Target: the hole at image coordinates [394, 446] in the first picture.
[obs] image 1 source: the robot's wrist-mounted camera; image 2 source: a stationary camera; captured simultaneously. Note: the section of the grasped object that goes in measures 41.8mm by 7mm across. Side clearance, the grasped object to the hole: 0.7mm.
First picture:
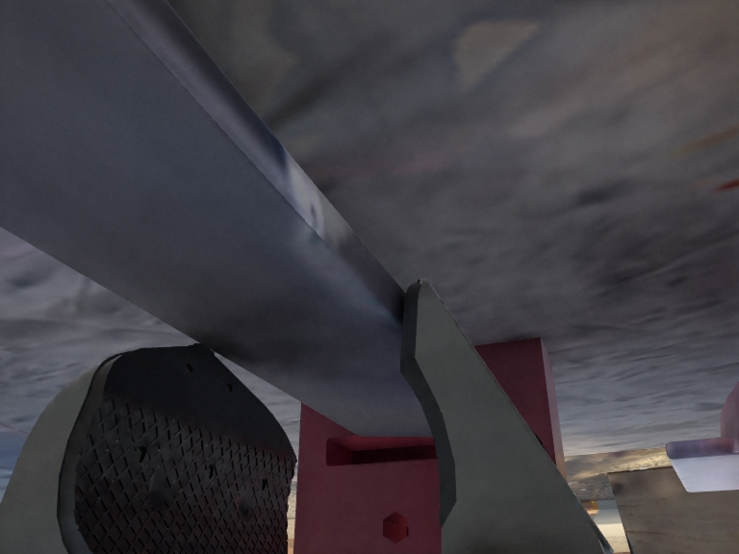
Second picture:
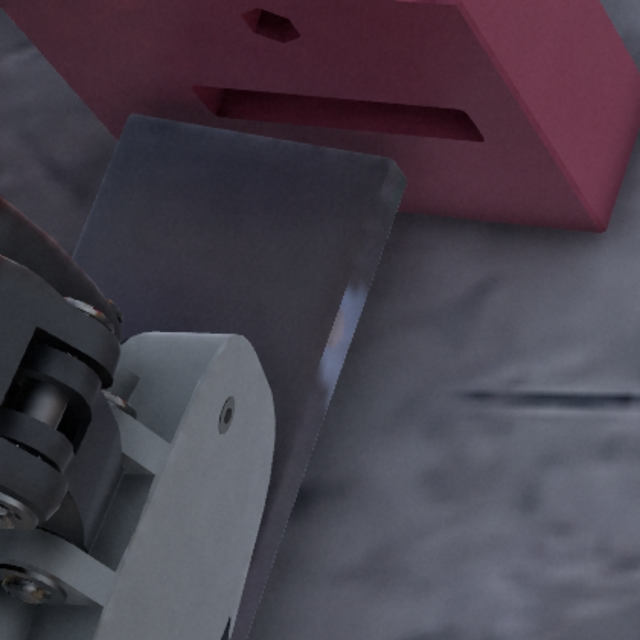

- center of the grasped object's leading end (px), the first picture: (429, 425)
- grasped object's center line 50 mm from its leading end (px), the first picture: (361, 369)
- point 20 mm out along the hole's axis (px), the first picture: (368, 430)
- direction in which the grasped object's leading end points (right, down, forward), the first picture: [0.37, 0.43, 0.83]
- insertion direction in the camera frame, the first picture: [0.37, 0.42, 0.83]
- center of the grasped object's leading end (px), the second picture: (268, 141)
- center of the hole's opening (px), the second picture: (335, 113)
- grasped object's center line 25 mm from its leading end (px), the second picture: (207, 299)
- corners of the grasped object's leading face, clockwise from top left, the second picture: (129, 109), (396, 149), (411, 174), (147, 134)
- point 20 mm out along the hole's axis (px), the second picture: (288, 240)
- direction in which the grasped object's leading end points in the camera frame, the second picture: [0.29, -0.88, 0.37]
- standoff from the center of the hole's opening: 3.0 mm
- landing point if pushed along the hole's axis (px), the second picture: (275, 122)
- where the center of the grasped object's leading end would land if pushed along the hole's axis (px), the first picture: (432, 427)
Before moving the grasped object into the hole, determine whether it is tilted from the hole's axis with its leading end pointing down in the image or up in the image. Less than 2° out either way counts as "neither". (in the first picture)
neither
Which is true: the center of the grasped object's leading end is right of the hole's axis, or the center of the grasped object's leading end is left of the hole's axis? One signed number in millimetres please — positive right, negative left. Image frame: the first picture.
11.5
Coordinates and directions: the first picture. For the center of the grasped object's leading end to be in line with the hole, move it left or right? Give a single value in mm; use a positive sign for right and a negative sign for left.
-11.5
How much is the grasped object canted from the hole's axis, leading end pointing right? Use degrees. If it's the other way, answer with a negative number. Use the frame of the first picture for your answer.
0
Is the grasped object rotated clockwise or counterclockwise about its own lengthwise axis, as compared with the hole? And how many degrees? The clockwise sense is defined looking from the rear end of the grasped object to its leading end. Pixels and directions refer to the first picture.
clockwise, 5°
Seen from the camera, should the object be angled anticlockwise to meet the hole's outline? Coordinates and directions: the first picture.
Yes
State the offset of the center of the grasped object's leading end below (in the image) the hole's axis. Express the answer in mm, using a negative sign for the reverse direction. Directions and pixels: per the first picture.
-4.3
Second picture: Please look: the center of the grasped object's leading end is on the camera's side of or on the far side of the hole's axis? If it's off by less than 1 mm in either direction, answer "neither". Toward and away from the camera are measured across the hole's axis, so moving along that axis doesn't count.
far side
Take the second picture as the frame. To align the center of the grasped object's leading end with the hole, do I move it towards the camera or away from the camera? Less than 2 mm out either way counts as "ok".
towards
